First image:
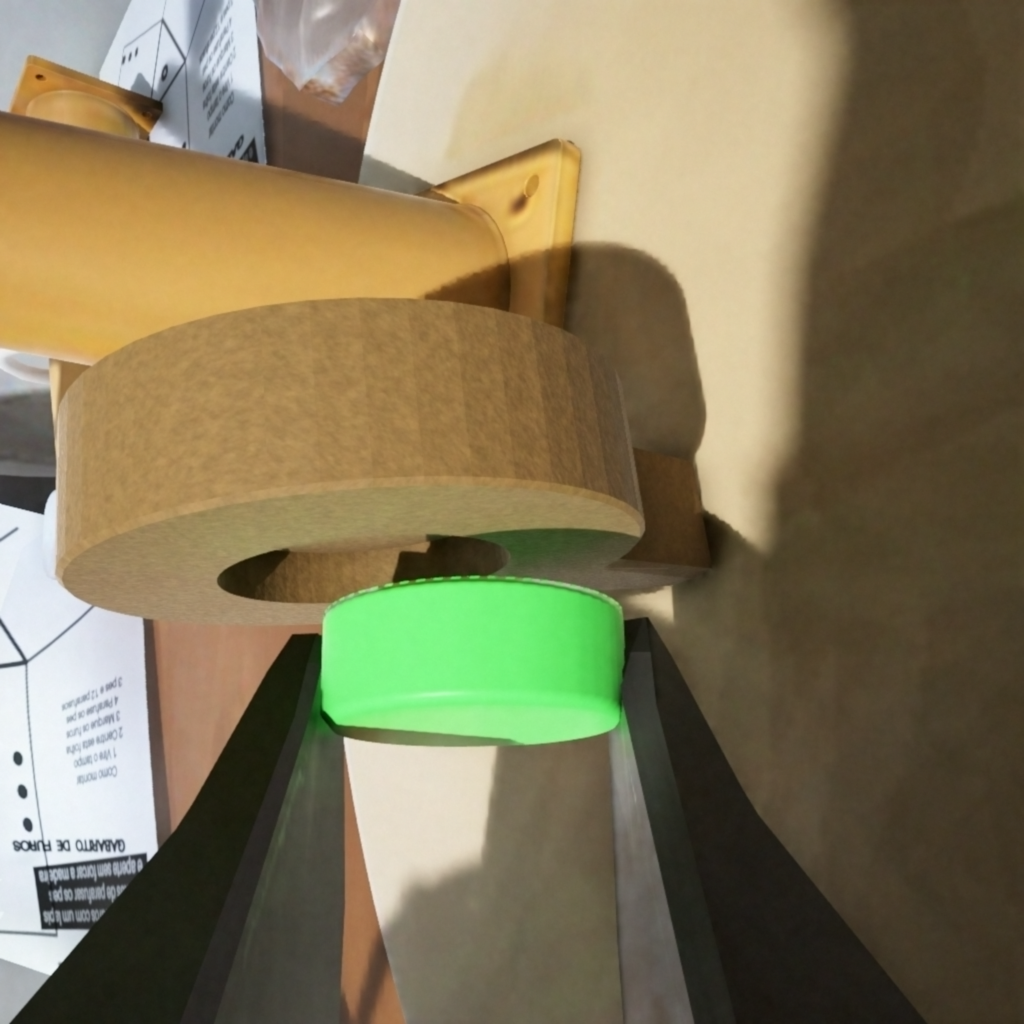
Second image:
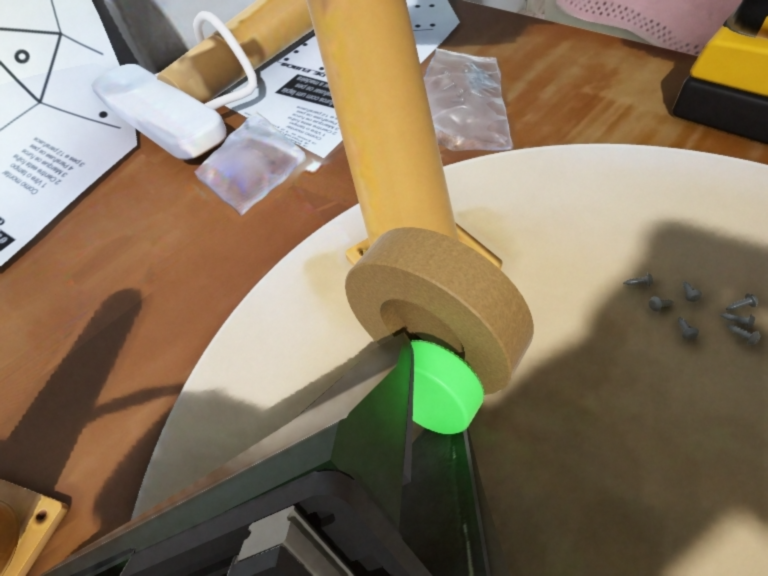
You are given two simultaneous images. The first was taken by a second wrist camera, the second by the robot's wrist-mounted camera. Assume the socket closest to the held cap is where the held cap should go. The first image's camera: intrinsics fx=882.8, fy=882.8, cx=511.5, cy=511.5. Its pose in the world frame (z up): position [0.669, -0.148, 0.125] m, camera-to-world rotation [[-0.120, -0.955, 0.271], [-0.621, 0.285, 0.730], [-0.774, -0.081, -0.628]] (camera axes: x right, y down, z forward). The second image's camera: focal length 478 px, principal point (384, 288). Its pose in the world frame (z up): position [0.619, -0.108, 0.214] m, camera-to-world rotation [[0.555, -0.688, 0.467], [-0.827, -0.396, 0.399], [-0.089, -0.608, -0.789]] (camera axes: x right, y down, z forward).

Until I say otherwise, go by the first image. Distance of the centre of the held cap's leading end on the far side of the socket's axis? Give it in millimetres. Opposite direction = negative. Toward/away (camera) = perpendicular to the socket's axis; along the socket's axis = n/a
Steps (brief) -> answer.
The first image: leading end at (474, 620), socket at (368, 573)
The second image: leading end at (439, 376), socket at (421, 334)
Let g be the gap along the axis, d the offset away from the first image's camera, and s the offset to the right in the first image
s ≈ 11.7 mm
In the first image it looks 6.3 mm out along the axis: 0.98 g + 0.22 d - 0.01 s = 6.3
In the second image it looks 13.4 mm across the axis (right is positive): -0.6 d + 0.8 s = 13.4
Solving: g = 8.1 mm, d = -6.7 mm
Answer: -6.7

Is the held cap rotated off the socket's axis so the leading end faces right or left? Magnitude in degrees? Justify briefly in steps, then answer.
Leading end at (474, 620)
10 mm back along its center line: (475, 711)
If it were straight, that would be at (484, 711)
The difference has a component of 9.6 px left
At about 9.24 px/mm, that's 9.6 / 9.24 = 1.0 mm
Its rear end leans asin(1.0 / 10) = 6° that way, so its leading end points right
Answer: 6° right

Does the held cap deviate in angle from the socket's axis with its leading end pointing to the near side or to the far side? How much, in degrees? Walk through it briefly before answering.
If it were straight, the held cap would be seen about 81° from end-on
It's seen about 75° from end-on
Its rear end leans 81 - 75 = 6° to the near side, so its leading end points to the far side
Answer: 6° to the far side
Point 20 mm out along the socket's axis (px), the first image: (381, 744)
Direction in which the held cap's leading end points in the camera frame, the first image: [-0.02, -0.93, 0.37]
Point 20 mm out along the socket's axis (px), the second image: (389, 378)
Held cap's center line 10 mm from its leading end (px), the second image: (424, 398)
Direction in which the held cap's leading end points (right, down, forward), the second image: [0.55, -0.61, 0.58]
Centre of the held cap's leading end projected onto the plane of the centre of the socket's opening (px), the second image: (451, 358)
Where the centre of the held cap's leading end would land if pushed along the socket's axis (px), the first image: (466, 550)

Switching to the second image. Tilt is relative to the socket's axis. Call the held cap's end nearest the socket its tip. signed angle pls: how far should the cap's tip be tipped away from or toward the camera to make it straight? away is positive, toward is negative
-8°
